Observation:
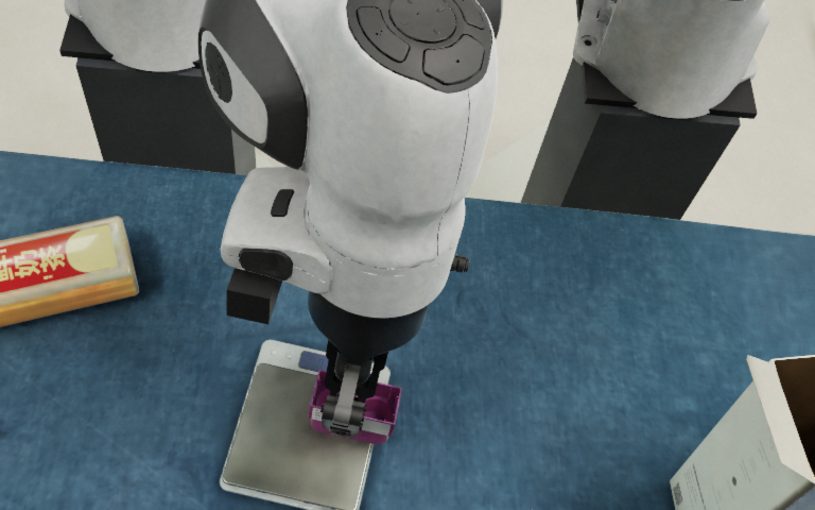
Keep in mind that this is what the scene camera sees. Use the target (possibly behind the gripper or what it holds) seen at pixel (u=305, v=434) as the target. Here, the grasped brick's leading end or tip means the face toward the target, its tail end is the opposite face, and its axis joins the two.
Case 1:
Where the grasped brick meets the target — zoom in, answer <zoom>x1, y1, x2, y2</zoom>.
<zoom>160, 40, 630, 510</zoom>
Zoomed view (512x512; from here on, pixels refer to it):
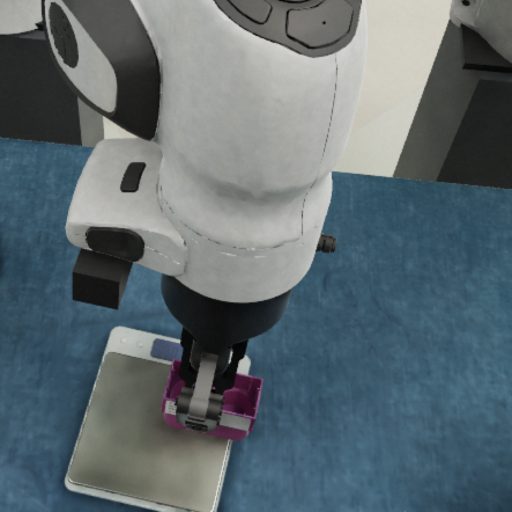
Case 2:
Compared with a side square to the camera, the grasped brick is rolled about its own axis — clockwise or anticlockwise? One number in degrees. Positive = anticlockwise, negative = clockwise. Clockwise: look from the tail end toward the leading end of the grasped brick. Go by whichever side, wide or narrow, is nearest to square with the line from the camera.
-1
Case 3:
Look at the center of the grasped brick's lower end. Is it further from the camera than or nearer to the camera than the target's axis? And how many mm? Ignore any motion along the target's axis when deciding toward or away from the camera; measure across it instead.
Further, 10.0 mm
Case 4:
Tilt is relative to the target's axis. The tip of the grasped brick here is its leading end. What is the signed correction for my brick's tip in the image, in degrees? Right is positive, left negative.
3°
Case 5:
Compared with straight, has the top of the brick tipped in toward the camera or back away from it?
It has tipped 8 degrees back away from the camera.
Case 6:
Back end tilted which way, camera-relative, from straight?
Away from the camera.
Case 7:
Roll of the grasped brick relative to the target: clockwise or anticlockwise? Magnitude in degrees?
Anticlockwise, 1 deg
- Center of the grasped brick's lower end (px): (207, 416)
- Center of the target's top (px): (157, 429)
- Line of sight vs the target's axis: 20 deg
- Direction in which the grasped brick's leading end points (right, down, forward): [-0.15, 0.62, 0.77]
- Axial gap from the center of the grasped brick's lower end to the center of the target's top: 5.6 mm
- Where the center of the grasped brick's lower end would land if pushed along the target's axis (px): (207, 419)
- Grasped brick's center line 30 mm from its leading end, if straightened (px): (210, 399)
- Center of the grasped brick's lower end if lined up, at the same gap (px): (157, 426)
